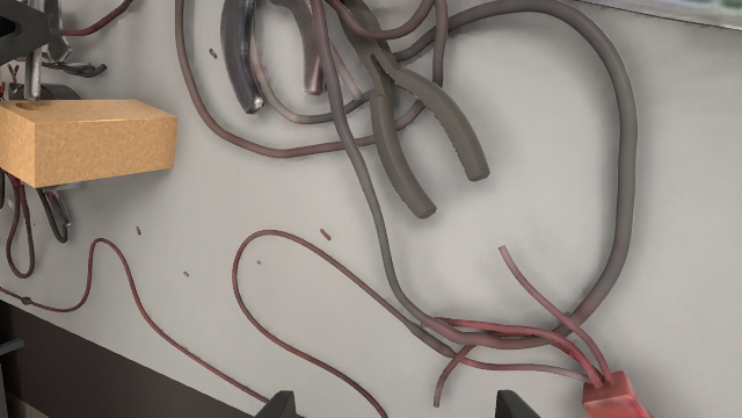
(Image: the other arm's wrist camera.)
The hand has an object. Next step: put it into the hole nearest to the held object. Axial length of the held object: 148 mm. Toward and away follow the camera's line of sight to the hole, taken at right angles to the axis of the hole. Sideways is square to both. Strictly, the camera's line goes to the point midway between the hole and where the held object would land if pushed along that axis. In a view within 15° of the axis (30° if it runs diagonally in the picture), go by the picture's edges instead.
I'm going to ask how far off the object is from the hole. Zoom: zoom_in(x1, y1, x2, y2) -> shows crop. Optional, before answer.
zoom_in(0, 20, 120, 140)
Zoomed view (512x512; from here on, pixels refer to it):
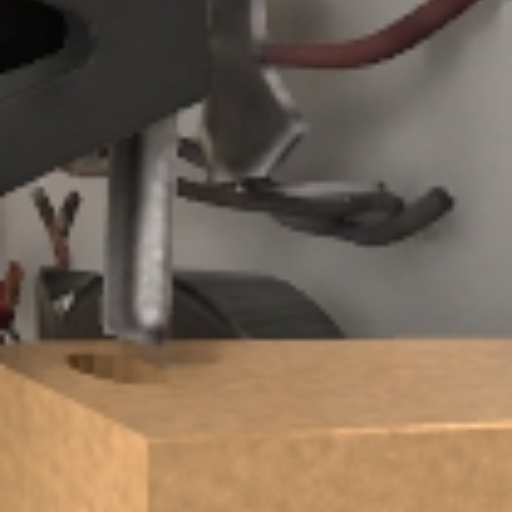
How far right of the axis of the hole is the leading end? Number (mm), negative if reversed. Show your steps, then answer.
Leading end at (134, 346), hole at (118, 369)
Gap along the axis ≈ 2.3 mm
Pushed straight in, it lands at (134, 364)
Its miss has a component of 15.3 px right
Scale that way ≈ 9.58 px/mm
Offset = 15.3 / 9.58 = 1.6 mm
Final answer: 1.6
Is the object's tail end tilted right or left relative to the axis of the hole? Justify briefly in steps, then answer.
Leading end at (134, 346)
20 mm back along its center line: (141, 186)
If it were straight, that would be at (133, 186)
The difference has a component of 7.6 px right
At about 9.79 px/mm, that's 7.6 / 9.79 = 0.8 mm
Its tail end leans asin(0.8 / 20) = 2° that way, so its leading end points left
Final answer: right
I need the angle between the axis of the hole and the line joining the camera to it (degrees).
76°
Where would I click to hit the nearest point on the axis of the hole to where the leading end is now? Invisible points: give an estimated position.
(118, 350)
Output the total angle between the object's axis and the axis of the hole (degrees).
3°
